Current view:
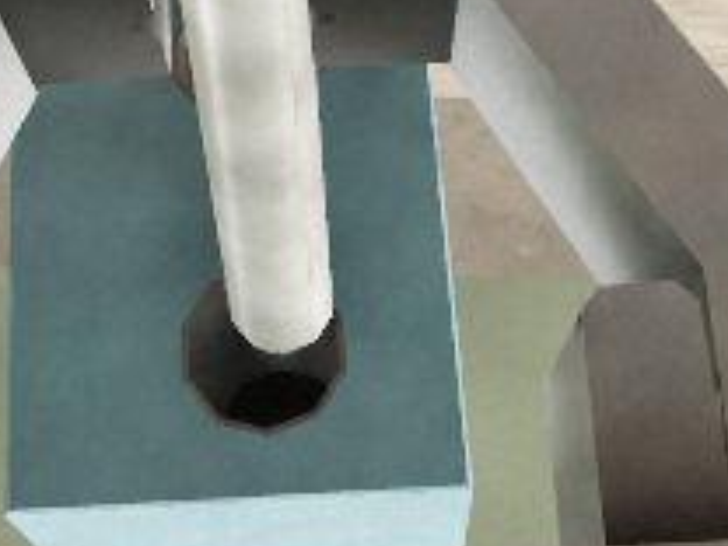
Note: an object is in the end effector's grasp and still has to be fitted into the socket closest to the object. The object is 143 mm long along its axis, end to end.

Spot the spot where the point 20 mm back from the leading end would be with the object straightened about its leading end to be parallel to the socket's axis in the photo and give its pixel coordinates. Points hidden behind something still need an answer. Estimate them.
(267, 233)

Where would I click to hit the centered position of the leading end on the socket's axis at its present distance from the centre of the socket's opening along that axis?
(251, 303)

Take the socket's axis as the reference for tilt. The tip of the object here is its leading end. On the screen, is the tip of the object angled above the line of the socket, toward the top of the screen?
No

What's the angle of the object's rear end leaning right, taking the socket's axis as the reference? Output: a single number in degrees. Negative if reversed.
0

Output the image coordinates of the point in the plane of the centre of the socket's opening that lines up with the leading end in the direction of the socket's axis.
(290, 348)

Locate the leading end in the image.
(281, 302)

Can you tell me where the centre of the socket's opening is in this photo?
(262, 349)
